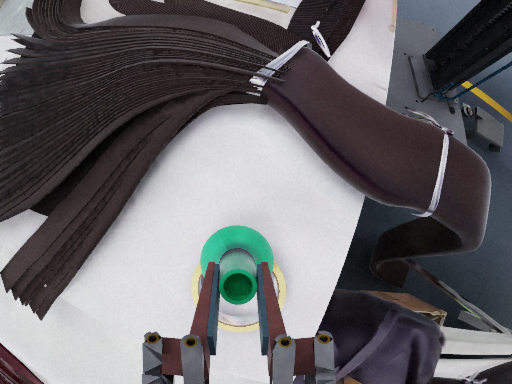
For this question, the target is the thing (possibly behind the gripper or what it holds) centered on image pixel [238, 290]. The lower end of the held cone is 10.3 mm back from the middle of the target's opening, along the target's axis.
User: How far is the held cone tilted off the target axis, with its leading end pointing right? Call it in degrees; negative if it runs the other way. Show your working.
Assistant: Leading end at (237, 261)
50 mm back along its center line: (237, 273)
If it were straight, that would be at (233, 273)
The difference has a component of 4.3 px right
At about 1.32 px/mm, that's 4.3 / 1.32 = 3.3 mm
Its rear end leans asin(3.3 / 50) = 4° that way, so its leading end points left
=> -4

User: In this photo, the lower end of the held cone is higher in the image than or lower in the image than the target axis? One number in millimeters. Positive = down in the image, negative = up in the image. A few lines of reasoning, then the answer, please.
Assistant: Leading end at (237, 261), target at (238, 290)
Gap along the axis ≈ 10.3 mm
Pushed straight in, it lands at (237, 259)
Its miss has a component of 31.2 px up in the image
Scale that way ≈ 0.97 px/mm
Offset = 31.2 / 0.97 = 32.2 mm
=> -32.2

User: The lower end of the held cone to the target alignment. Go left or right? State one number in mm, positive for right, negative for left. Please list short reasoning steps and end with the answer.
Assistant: Leading end at (237, 261), target at (238, 290)
Gap along the axis ≈ 10.3 mm
Pushed straight in, it lands at (237, 259)
Its miss has a component of 0.5 px left
Scale that way ≈ 1.01 px/mm
Offset = 0.5 / 1.01 = 0.5 mm
=> 0.5
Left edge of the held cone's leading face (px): (200, 261)
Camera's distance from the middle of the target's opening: 27.1 cm
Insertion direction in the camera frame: [-0.02, 0.08, 1.00]
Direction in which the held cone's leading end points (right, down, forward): [-0.08, 0.07, 0.99]
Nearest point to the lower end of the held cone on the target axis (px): (237, 293)
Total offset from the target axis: 32.2 mm
